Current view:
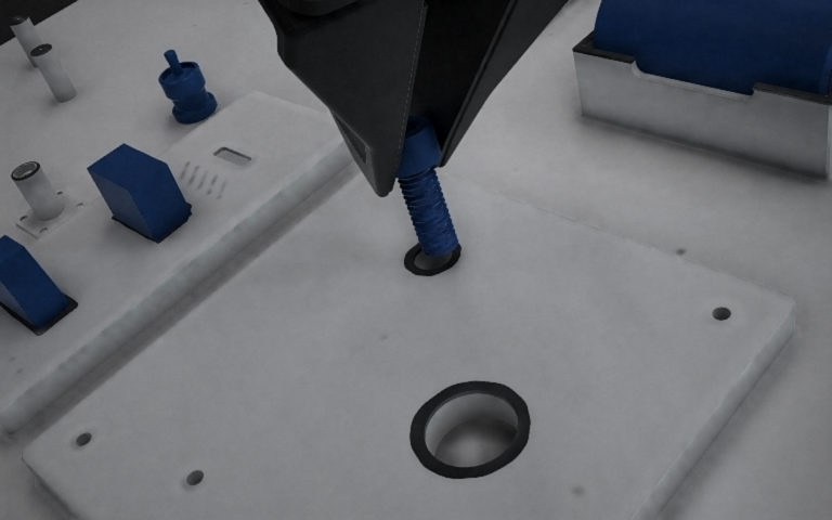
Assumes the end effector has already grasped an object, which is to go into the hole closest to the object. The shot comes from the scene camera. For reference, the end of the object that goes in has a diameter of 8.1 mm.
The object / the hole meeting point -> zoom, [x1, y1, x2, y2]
[340, 70, 570, 300]
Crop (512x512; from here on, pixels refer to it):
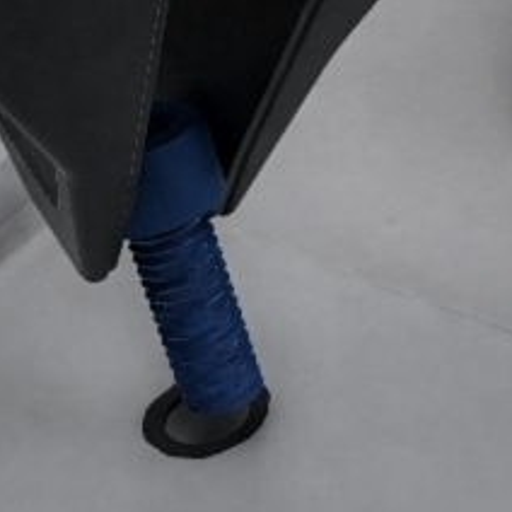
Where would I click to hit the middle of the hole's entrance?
(206, 413)
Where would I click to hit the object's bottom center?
(224, 393)
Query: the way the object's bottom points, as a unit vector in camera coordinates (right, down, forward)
[0.31, 0.83, 0.46]
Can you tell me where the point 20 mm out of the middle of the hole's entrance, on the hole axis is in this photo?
(157, 254)
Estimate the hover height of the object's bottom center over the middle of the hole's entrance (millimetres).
3.5 mm
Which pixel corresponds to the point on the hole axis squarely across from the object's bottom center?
(198, 386)
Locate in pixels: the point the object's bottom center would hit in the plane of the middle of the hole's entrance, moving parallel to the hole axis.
(232, 420)
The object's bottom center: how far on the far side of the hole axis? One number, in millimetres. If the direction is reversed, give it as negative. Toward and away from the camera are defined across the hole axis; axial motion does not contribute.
-2.2
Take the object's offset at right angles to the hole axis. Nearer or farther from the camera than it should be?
nearer
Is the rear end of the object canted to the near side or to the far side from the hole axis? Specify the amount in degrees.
Far side, 12°
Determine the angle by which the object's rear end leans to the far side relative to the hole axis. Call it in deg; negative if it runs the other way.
12
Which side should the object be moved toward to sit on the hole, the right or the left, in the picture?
left
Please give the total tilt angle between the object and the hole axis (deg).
12°
